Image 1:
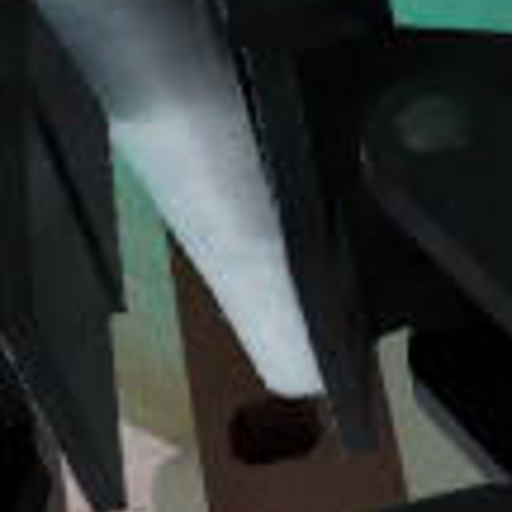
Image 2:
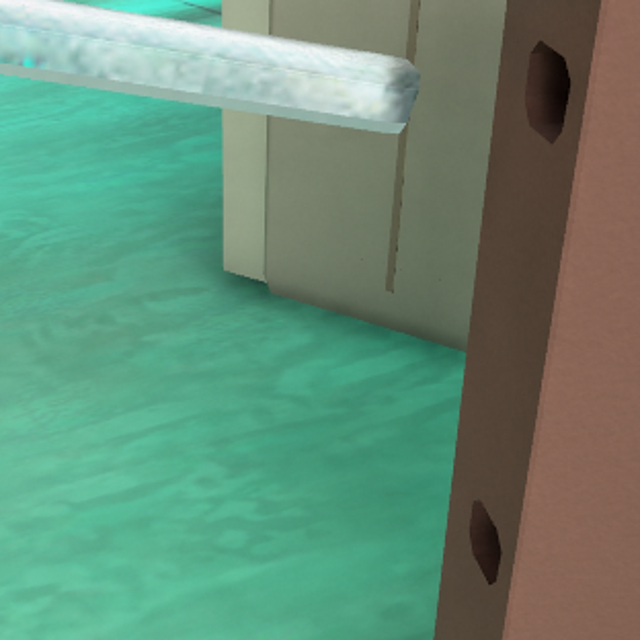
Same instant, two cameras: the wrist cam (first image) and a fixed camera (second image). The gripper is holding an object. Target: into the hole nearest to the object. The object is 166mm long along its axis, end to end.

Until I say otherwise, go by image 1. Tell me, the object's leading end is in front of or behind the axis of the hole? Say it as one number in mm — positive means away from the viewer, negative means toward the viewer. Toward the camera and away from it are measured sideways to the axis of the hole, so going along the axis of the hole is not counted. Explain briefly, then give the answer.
Image 1: leading end at (308, 367), hole at (273, 429)
Image 2: leading end at (403, 97), hole at (546, 92)
Let g be the gap along the axis, d the offset away from image 1's camera, and s the offset to the right in image 1
s ≈ 6.6 mm
In image 1 it looks 5.5 mm out along the axis: 0.42 g + 0.91 d - 0.04 s = 5.5
In image 2 it looks 14.6 mm out along the axis: 0.94 g + 0.06 d + 0.35 s = 14.6
Solving: g = 13.1 mm, d = 0.3 mm
So: +0.3
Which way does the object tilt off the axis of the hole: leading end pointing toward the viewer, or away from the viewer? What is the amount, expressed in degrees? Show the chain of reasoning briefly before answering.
If it were straight, the object would be seen about 26° from end-on
It's seen about 12° from end-on
Its back end leans 26 - 12 = 14° toward the viewer, so its leading end points away from the viewer
So: Away, 14°
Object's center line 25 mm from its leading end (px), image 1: (288, 322)
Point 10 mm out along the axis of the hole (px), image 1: (261, 397)
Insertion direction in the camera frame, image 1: [0.11, 0.50, 0.86]
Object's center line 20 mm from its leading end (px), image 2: (227, 67)
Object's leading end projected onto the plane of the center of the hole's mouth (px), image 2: (523, 86)
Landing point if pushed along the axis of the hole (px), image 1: (321, 411)
